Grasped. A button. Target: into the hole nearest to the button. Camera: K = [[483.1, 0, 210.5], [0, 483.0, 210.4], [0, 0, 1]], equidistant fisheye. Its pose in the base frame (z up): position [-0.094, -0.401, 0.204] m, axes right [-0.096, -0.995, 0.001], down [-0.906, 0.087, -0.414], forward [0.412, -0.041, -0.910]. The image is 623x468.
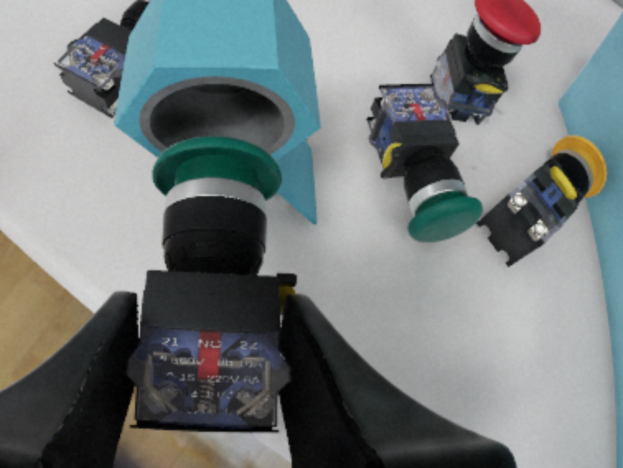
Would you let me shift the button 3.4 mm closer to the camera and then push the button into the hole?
No. That move goes the wrong way. Move the button 3.4 mm farther from the camera. Then guide it straight in.
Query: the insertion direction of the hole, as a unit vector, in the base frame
[0.99, -0.12, 0.00]
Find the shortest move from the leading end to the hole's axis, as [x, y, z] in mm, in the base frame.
[0.1, 0.4, -3.4]
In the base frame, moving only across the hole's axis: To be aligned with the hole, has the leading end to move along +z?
no
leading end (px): (217, 165)
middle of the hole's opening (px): (216, 126)
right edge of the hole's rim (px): (284, 129)
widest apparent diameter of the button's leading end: 116 px
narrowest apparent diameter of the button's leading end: 60 px
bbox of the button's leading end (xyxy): [159, 131, 275, 192]
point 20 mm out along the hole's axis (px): (215, 181)
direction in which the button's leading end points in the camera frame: [0.05, -0.90, 0.43]
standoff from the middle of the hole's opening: 16.3 mm
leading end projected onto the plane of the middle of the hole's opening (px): (218, 120)
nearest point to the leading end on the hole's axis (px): (215, 170)
